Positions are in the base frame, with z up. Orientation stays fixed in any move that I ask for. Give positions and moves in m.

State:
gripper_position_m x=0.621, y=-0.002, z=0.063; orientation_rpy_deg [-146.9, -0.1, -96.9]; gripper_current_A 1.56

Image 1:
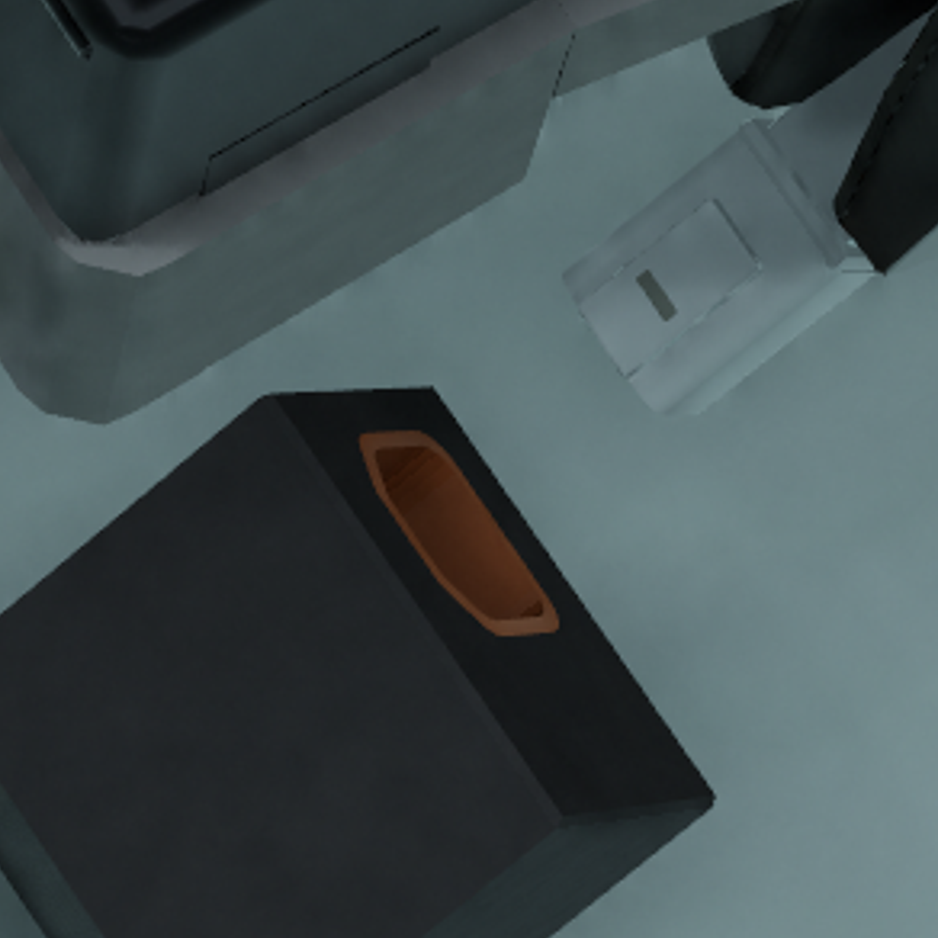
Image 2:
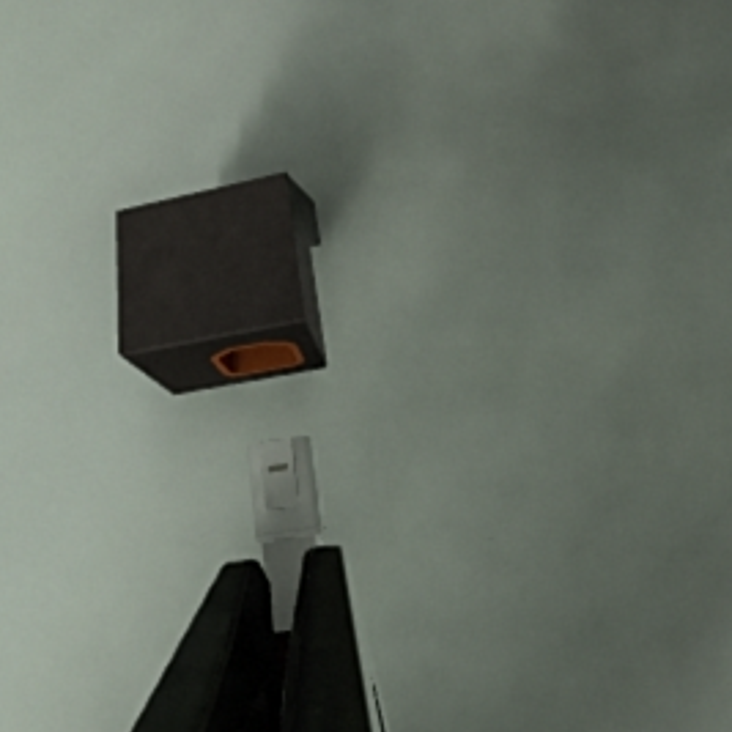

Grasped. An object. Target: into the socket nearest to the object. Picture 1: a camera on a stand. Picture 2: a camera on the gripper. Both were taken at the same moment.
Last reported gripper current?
1.56 A
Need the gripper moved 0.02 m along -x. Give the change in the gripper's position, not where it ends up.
x=-0.020, y=0.000, z=0.000
